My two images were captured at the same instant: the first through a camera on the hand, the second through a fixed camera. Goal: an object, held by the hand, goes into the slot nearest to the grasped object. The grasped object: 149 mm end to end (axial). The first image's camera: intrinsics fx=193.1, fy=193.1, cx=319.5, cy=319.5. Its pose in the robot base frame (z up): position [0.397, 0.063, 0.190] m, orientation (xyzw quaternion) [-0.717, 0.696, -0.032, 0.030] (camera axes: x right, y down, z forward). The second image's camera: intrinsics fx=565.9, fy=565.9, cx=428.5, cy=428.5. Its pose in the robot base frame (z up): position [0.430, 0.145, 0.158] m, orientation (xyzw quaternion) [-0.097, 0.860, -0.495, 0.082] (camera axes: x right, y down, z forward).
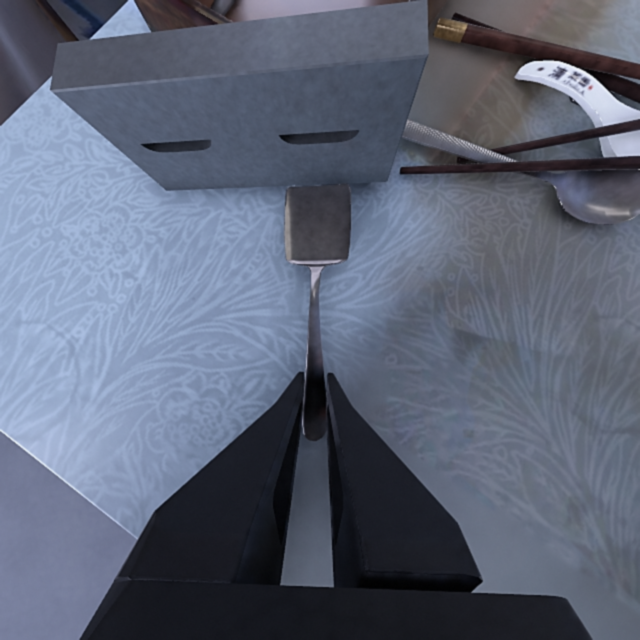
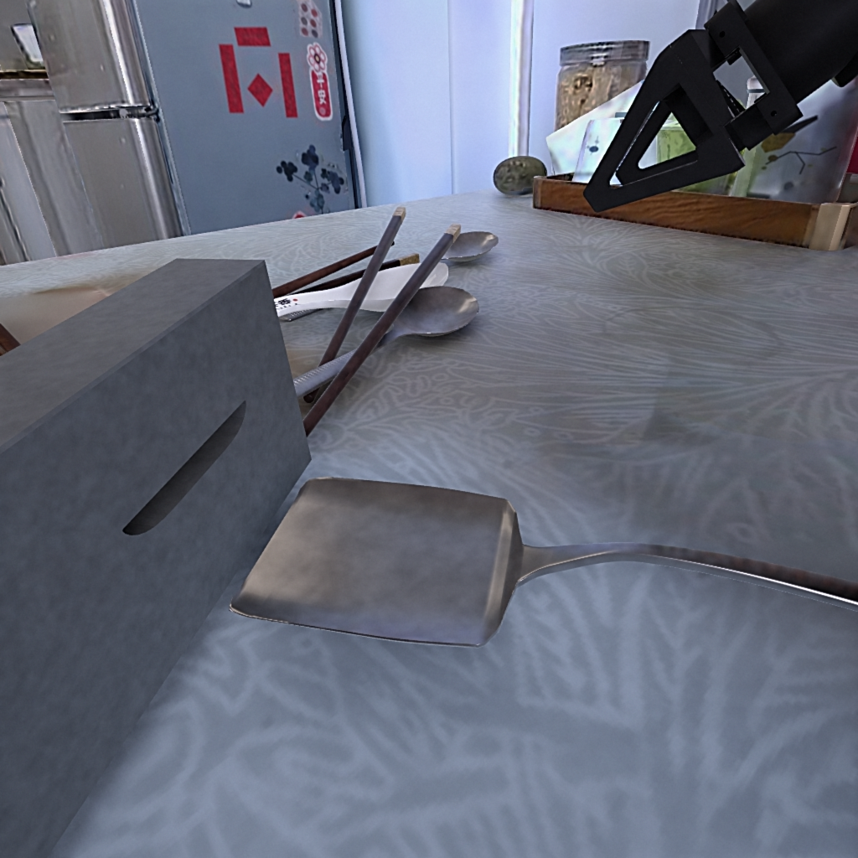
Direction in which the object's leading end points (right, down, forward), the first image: [0.01, -0.99, 0.10]
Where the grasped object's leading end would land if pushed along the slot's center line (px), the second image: (215, 530)
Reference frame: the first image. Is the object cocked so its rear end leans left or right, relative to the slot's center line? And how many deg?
Right, 1 deg
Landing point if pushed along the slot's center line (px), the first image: (318, 165)
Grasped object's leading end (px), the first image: (317, 185)
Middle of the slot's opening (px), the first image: (318, 138)
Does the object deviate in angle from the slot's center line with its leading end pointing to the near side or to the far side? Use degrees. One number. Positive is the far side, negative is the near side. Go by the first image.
1
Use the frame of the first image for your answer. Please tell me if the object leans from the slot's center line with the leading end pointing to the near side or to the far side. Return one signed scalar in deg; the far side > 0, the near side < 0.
1
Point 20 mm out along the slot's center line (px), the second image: (288, 477)
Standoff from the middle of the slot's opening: 13.0 mm
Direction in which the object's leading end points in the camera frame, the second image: [-0.97, -0.06, 0.23]
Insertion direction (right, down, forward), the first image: [0.03, -1.00, 0.09]
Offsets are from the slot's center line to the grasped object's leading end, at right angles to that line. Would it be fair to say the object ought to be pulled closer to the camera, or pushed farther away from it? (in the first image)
pulled
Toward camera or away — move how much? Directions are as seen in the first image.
16.3 mm toward the camera.
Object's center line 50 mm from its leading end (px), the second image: (513, 567)
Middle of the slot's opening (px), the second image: (197, 466)
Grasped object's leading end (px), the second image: (270, 538)
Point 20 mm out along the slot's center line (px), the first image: (317, 173)
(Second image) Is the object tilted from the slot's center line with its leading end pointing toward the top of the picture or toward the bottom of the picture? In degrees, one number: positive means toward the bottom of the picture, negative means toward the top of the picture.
1
